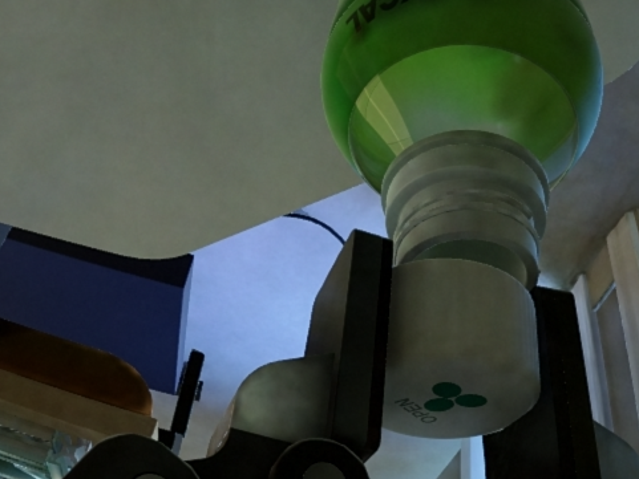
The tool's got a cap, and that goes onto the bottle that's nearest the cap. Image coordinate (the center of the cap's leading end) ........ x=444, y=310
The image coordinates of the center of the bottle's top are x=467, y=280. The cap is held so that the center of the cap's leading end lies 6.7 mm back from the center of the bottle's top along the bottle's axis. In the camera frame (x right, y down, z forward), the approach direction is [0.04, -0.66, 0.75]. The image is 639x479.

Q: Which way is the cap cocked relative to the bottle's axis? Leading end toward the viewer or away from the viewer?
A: toward

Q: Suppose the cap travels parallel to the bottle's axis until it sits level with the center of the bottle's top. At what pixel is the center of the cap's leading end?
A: x=444, y=279

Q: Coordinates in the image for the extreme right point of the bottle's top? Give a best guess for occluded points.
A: x=539, y=279

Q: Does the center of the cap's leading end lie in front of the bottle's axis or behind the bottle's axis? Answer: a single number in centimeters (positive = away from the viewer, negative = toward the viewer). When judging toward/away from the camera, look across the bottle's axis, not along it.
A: -0.03

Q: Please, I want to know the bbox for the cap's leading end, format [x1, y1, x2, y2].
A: [353, 254, 534, 356]

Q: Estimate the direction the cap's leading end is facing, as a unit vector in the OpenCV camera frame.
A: [0.04, -0.69, 0.72]

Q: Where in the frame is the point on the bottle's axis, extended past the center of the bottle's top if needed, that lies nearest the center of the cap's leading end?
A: x=467, y=311

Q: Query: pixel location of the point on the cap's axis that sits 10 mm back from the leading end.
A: x=443, y=362

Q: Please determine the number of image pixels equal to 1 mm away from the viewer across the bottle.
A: 3.7

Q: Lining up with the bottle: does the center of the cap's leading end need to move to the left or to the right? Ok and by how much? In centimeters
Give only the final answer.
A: 0.39 cm right

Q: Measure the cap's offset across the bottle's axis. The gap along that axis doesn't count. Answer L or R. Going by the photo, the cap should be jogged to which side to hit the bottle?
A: R
